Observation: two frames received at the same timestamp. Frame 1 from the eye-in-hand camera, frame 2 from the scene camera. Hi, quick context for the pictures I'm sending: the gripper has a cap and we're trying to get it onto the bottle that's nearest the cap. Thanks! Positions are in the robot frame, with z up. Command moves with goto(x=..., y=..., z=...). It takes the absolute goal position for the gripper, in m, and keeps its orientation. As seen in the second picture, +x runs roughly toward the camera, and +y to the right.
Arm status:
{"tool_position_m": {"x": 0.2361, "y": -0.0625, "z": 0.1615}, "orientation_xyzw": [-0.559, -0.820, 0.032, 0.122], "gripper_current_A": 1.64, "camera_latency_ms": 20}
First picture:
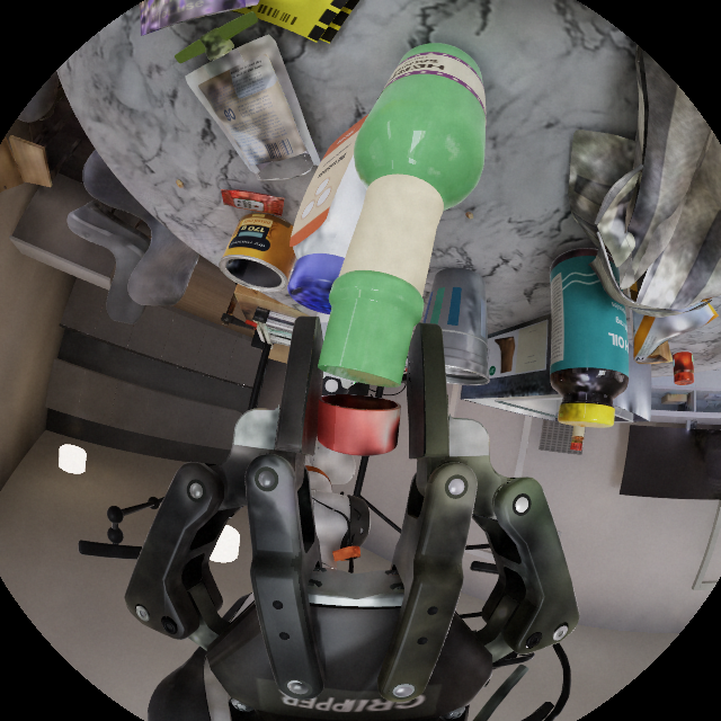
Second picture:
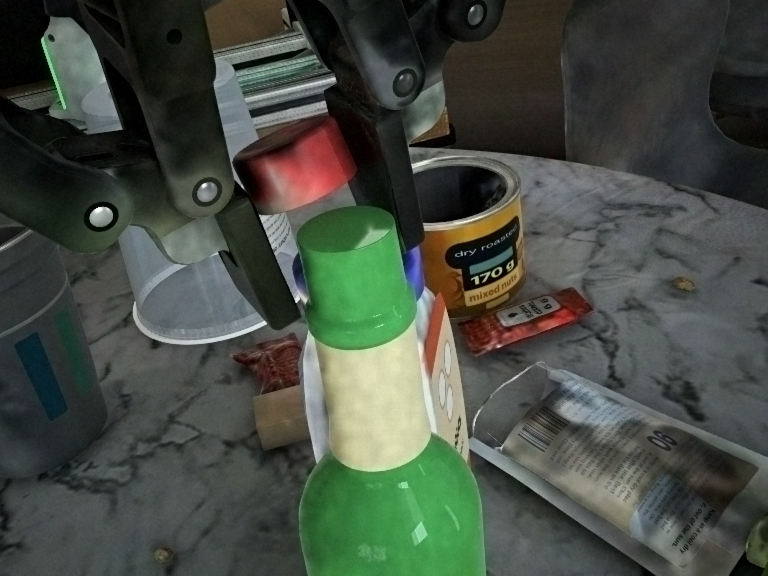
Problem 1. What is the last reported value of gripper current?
1.64 A
